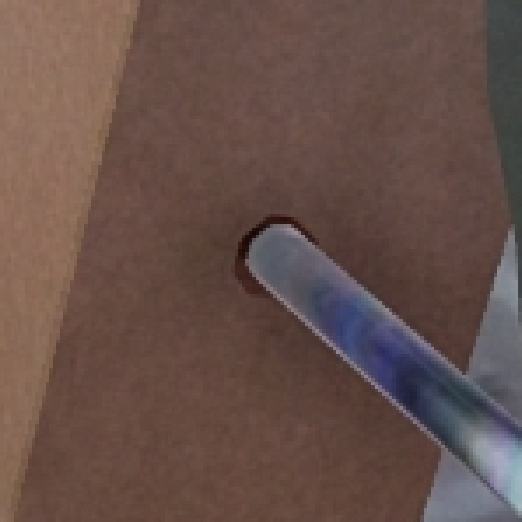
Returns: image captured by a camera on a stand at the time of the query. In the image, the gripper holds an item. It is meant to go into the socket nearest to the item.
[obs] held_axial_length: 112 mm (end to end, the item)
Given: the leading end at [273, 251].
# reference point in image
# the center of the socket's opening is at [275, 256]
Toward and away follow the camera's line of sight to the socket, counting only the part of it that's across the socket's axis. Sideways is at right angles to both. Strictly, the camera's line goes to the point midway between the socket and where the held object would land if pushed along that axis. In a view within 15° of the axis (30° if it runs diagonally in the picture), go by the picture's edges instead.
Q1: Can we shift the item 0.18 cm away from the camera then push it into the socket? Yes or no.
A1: No. Tilt the item's tail end 5 degrees toward the camera, pivoting on its leading end. Then make that move, and push it straight in.
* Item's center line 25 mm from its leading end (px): [463, 420]
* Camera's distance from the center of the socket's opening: 20.4 cm
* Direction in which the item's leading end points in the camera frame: [-0.50, -0.44, 0.75]
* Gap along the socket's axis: 0.16 cm
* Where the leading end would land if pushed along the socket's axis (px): [263, 242]
